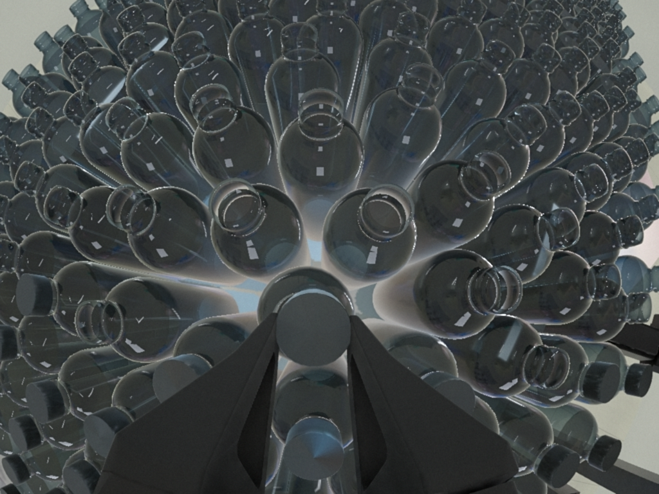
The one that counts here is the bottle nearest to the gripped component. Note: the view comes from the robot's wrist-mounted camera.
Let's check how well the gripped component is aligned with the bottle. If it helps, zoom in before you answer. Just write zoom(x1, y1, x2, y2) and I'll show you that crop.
zoom(230, 220, 400, 390)
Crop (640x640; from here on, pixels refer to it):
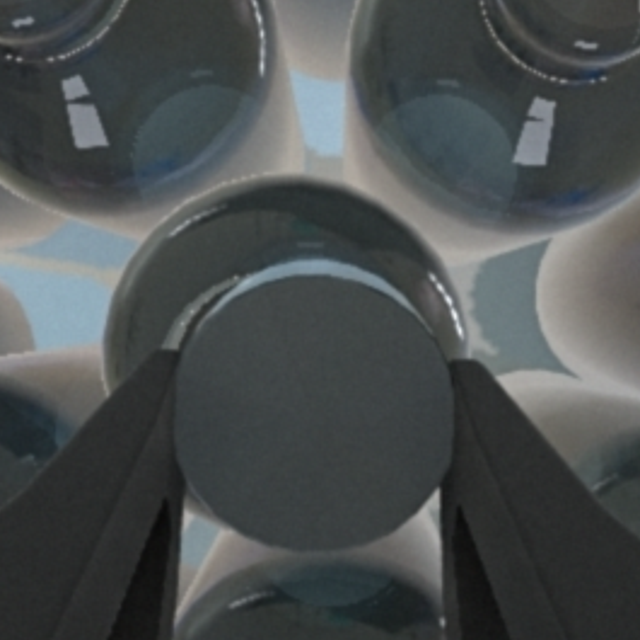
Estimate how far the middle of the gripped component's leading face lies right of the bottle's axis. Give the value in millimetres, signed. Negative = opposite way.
6.2
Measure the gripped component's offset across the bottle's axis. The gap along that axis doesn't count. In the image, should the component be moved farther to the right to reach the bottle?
No
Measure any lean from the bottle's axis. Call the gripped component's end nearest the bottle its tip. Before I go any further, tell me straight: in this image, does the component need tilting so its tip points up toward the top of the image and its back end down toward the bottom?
No
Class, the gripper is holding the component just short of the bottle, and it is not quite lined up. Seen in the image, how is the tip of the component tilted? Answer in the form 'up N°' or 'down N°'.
up 7°
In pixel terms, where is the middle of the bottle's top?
[261, 381]
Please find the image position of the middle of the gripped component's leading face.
[314, 385]
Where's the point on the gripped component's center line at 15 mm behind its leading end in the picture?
[313, 415]
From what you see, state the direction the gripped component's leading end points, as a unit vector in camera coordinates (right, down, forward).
[-0.05, 0.06, 1.00]
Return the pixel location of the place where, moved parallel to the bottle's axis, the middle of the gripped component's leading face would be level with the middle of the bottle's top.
[315, 382]
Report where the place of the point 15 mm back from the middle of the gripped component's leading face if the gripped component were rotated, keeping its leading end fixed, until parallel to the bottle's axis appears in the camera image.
[311, 396]
